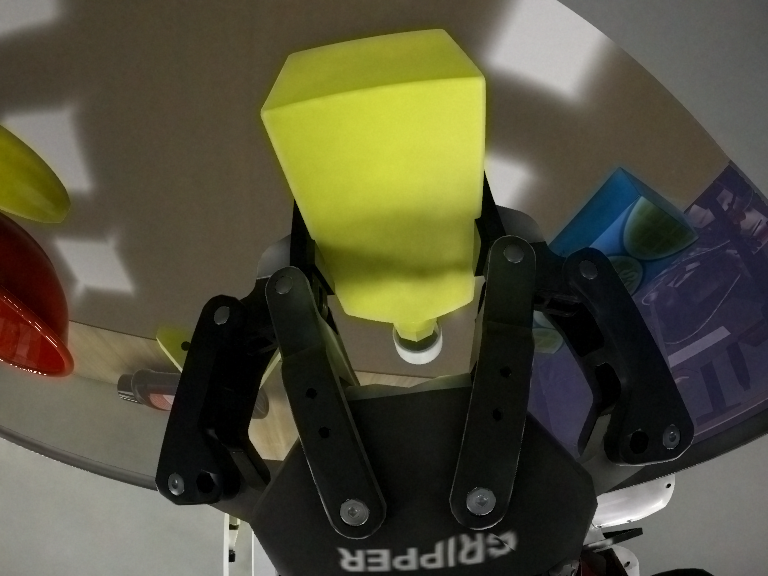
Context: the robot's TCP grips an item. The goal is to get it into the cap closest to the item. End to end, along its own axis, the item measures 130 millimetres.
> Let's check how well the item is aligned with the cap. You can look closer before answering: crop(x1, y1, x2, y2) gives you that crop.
crop(290, 210, 500, 420)
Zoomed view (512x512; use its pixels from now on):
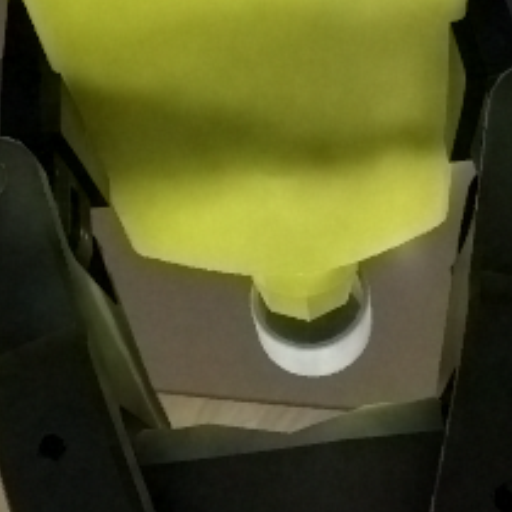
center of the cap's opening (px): (310, 296)
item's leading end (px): (305, 274)
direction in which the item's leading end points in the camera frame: [0.15, 0.57, 0.81]
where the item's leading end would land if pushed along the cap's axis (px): (310, 302)
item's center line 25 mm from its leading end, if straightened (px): (292, 207)
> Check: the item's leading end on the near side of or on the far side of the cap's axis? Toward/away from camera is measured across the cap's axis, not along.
near side
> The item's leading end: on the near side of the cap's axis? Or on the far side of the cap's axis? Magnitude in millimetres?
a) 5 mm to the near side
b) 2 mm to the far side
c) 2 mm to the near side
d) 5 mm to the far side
c
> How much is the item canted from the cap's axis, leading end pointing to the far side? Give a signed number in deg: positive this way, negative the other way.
0
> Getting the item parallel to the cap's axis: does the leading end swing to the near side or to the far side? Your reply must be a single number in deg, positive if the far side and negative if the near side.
0
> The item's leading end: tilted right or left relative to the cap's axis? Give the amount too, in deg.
1° left
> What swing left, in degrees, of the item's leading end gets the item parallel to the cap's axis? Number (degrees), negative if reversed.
-1
